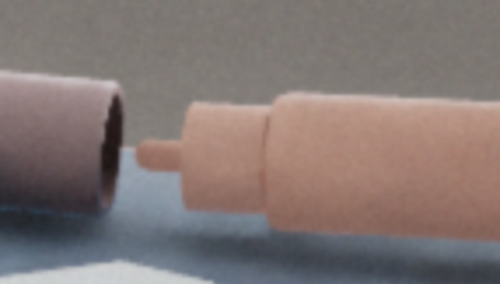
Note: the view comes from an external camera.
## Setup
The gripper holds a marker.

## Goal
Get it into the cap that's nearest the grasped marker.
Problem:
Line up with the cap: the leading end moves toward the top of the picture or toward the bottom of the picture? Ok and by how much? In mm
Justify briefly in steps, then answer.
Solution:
Leading end at (134, 154), cap at (111, 150)
Gap along the axis ≈ 2.0 mm
Pushed straight in, it lands at (111, 152)
Its miss has a component of 1.5 px toward the bottom of the picture
Scale that way ≈ 12.01 px/mm
Offset = 1.5 / 12.01 = 0.1 mm
Answer: Up, 0.1 mm

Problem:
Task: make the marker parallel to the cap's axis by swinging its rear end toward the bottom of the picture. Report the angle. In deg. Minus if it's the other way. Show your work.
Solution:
Leading end at (134, 154)
30 mm back along its center line: (492, 171)
If it were straight, that would be at (493, 189)
The difference has a component of 17.5 px toward the top of the picture
At about 12.25 px/mm, that's 17.5 / 12.25 = 1.4 mm
Its rear end leans asin(1.4 / 30) = 3° that way, so its leading end points toward the bottom of the picture
Answer: +3

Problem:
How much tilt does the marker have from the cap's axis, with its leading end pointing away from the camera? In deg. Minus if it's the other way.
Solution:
+4
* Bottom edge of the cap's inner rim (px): (105, 209)
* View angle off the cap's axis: 81°
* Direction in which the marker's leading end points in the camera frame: [-0.97, -0.07, 0.25]
